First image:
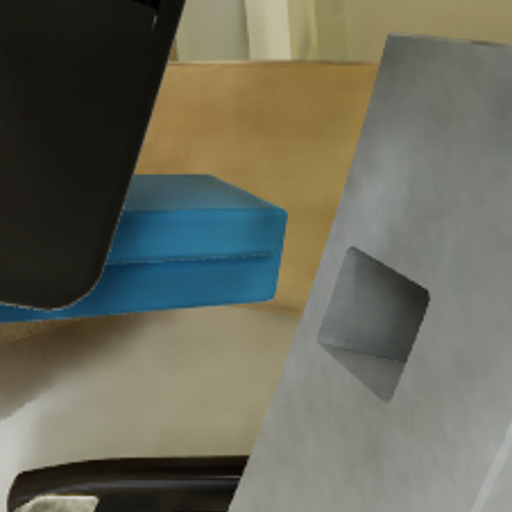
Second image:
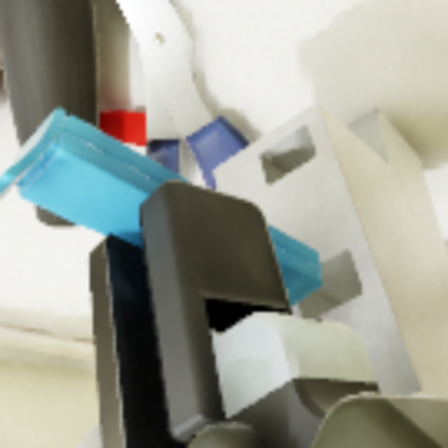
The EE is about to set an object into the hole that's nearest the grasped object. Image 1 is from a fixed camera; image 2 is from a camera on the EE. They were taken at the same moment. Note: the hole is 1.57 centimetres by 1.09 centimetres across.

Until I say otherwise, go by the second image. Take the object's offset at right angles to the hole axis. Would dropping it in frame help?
No
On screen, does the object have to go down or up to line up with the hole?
Up
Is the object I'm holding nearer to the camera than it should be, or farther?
It's nearer than it should be.
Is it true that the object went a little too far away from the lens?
No
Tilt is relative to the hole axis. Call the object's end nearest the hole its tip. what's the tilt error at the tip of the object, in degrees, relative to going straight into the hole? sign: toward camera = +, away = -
+15°
